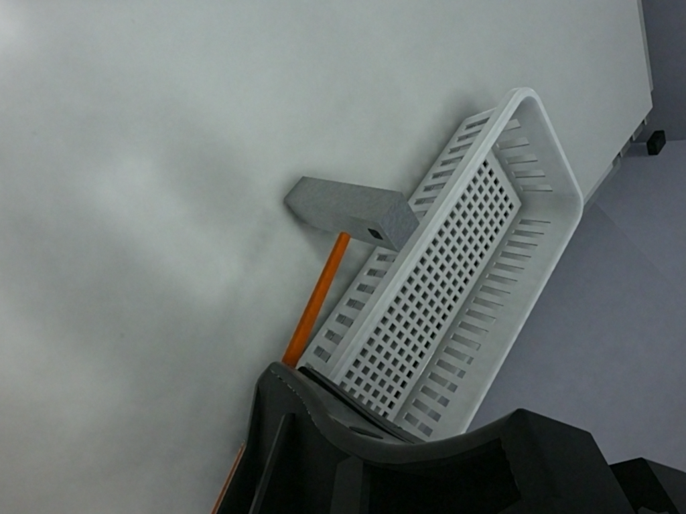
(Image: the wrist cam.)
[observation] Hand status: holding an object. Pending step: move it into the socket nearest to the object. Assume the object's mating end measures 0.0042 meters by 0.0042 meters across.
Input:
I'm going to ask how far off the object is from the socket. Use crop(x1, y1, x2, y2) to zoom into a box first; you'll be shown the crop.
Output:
crop(290, 190, 410, 310)
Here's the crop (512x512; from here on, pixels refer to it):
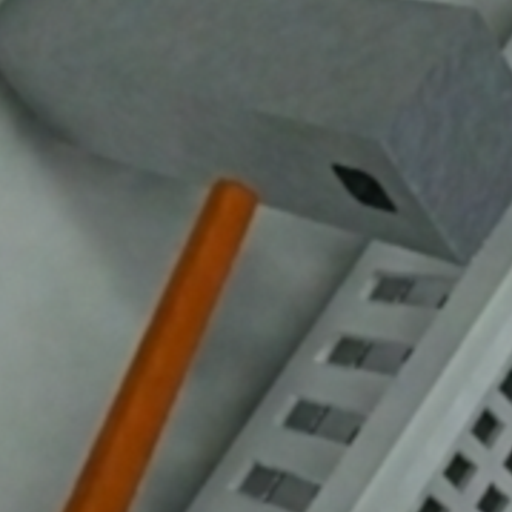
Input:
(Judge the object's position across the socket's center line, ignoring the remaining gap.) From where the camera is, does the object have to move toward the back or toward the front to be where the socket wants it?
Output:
front
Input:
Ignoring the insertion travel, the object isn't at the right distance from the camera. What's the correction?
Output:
Bring it closer to the camera.
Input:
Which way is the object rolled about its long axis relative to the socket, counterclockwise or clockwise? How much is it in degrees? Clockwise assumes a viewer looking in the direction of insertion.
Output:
Hard to tell from this view: somewhere between 8° clockwise and 22° counterclockwise. I'd look again from closer, or from another side.
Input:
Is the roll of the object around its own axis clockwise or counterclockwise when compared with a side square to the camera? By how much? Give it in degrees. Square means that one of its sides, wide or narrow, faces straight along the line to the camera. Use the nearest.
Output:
Unclear from this view: somewhere between 46° clockwise and 16° clockwise. A closer look or another angle would help.
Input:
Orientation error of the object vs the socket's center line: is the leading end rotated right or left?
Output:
left
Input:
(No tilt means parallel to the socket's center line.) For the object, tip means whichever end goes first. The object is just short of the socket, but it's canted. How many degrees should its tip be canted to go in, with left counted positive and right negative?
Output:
-14°
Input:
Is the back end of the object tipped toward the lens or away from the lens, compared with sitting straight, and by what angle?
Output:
Away from the lens, 8°
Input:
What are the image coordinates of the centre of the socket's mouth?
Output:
(364, 188)
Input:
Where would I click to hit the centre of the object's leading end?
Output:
(238, 186)
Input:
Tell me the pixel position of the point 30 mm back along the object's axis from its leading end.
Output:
(106, 486)
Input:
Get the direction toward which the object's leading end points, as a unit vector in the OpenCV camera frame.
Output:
[0.40, -0.91, 0.13]
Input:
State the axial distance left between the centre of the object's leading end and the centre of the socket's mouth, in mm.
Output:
6 mm
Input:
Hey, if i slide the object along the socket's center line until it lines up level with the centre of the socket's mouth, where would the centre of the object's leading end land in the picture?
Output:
(276, 137)
